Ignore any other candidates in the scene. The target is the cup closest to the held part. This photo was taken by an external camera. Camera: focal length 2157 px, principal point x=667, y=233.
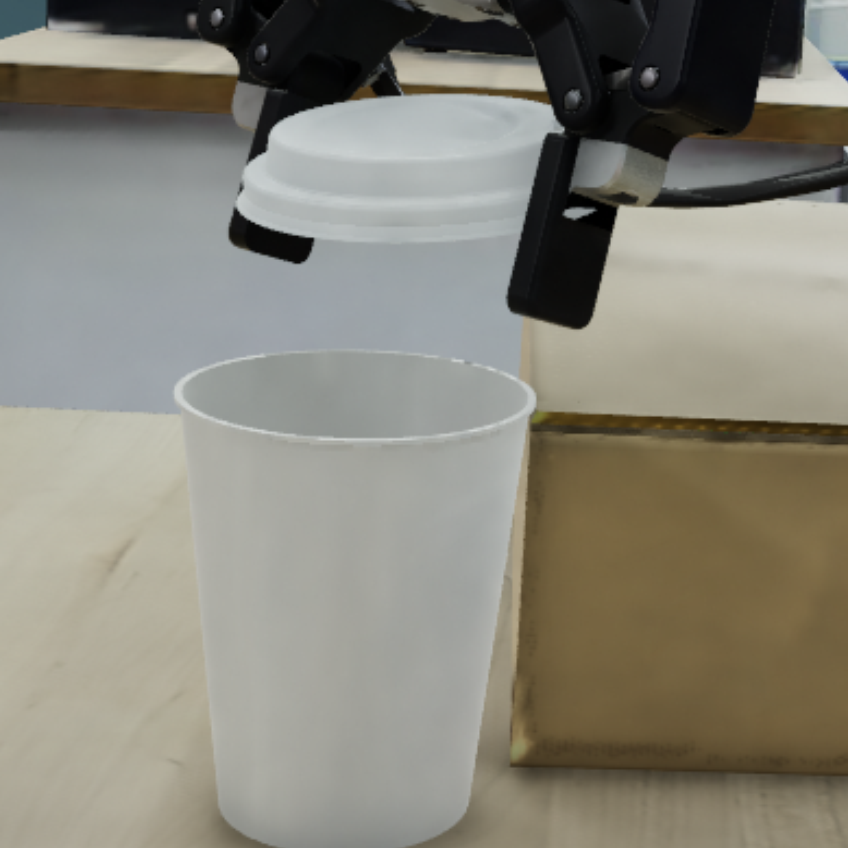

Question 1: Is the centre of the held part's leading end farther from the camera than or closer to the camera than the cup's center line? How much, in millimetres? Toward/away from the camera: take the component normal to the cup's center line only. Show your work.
Lower end at x=426, y=193, cup at x=357, y=391
Gap along the axis ≈ 39.4 mm
Pushed straight on, it lands at x=420, y=365
Its miss has a component of 27.1 px farther from the camera
Scale that way ≈ 1.11 px/mm
Offset = 27.1 / 1.11 = 24.4 mm
=> 24.4 mm farther

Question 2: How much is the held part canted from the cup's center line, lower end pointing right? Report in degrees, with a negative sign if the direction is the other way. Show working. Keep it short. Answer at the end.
Lower end at x=426, y=193
10 mm back along its center line: x=424, y=149
If it were straight, that would be at x=428, y=148
The difference has a component of 3.5 px left
At about 4.56 px/mm, that's 3.5 / 4.56 = 0.8 mm
Its rear end leans asin(0.8 / 10) = 5° that way, so its lower end points right
=> 5

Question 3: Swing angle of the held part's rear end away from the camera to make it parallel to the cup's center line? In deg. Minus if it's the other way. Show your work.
If it were straight, the held part would be seen about 81° from end-on
It's seen about 76° from end-on
Its rear end leans 81 - 76 = 5° closer to the camera, so its lower end points farther from the camera
=> 5

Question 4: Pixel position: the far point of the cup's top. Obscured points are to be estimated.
x=360, y=349

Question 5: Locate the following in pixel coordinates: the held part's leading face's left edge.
x=236, y=200

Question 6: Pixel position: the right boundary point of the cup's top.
x=537, y=395

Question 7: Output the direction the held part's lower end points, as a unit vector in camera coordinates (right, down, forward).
[0.01, 0.96, 0.26]

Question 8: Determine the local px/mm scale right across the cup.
4.7

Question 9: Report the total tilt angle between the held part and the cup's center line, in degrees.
7
